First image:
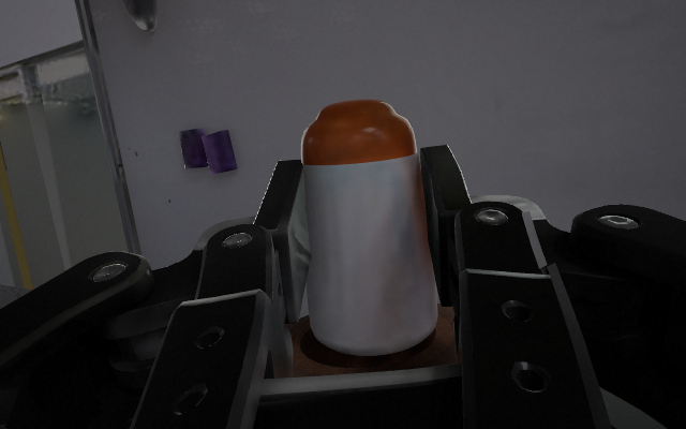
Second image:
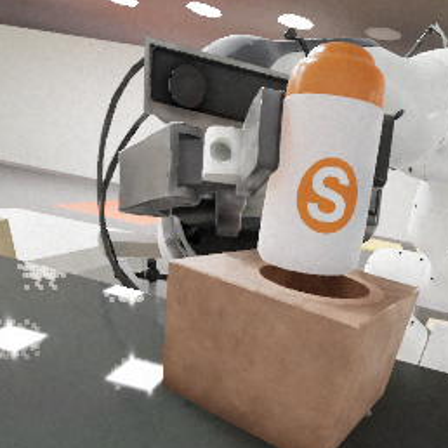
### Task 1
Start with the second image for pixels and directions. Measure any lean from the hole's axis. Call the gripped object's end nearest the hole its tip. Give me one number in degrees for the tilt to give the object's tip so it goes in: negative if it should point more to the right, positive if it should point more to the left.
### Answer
+2.1°
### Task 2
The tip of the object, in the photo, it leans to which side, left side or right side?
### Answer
right
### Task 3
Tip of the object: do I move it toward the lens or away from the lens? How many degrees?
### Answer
Away from the lens, 2.1°
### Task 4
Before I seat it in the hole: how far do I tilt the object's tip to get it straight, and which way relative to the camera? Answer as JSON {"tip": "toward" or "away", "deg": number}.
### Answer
{"tip": "away", "deg": 2.1}
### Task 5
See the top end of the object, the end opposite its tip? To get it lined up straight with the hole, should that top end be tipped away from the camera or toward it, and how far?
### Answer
Toward the camera, 2.1 degrees.
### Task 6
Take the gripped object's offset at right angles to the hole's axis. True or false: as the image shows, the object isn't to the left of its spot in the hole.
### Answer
False
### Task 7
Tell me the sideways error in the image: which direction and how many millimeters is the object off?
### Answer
Left, 3.9 mm
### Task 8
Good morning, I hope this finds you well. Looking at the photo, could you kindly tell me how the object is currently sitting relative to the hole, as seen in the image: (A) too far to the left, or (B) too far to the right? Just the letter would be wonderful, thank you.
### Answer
A
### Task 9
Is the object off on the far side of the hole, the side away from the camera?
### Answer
Yes
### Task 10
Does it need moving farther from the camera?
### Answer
No.
